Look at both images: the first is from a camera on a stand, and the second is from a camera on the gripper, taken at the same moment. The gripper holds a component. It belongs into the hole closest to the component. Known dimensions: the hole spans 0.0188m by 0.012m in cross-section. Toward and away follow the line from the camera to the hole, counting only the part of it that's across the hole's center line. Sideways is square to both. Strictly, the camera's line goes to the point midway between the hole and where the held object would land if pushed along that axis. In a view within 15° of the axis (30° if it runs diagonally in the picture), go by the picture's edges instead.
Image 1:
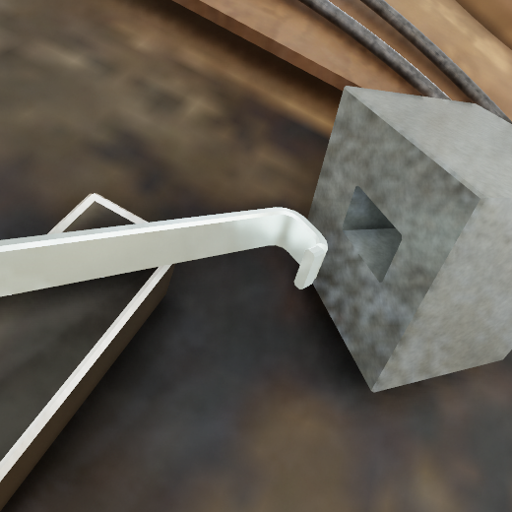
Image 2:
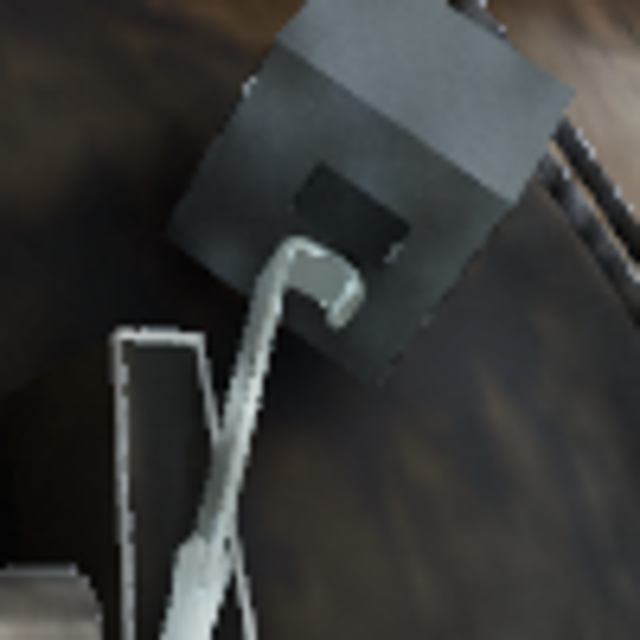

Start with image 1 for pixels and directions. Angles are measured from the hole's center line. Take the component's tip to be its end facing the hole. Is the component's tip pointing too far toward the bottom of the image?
No

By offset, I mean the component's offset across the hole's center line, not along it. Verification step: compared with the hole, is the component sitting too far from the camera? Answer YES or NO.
YES

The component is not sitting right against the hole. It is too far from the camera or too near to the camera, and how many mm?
Too far from the camera, by 1.2 mm.

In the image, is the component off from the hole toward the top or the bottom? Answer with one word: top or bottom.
bottom

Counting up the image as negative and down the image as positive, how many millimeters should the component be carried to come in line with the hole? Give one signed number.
-1.5 mm

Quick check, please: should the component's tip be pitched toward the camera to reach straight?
Yes

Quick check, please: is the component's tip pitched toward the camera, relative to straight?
No

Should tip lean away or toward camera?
toward
